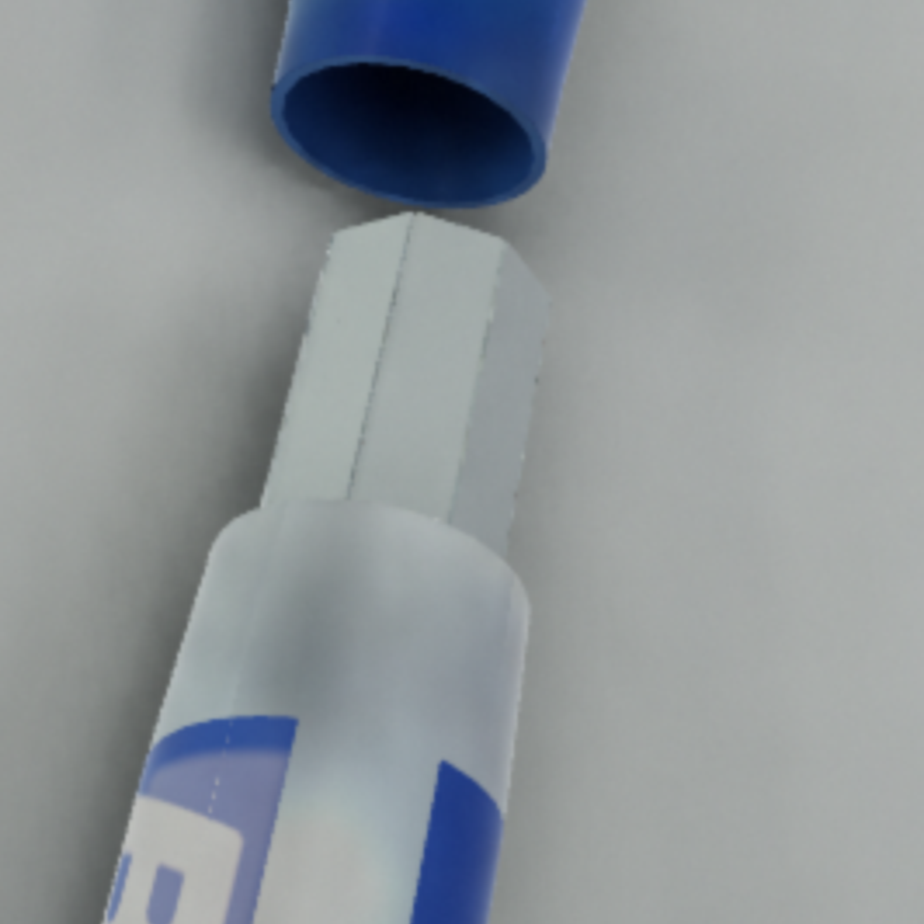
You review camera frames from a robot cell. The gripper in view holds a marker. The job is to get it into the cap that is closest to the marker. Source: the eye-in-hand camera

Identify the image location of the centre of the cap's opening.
[408, 136]

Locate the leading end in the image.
[433, 293]

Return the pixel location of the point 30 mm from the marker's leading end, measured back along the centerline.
[326, 789]

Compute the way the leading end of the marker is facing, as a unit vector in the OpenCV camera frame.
[0.13, -0.85, 0.50]

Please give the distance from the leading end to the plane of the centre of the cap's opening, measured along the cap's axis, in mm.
9.8 mm

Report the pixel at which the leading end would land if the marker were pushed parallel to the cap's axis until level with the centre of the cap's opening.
[465, 135]

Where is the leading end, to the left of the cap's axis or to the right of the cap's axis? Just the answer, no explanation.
Right

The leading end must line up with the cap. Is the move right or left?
Left

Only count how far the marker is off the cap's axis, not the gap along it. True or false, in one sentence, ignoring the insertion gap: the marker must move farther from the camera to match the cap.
True, it must move farther from the camera.

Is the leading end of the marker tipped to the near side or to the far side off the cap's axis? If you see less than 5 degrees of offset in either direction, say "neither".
Far side

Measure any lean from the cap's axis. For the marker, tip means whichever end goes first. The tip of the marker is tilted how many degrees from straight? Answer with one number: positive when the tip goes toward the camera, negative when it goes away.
-13°
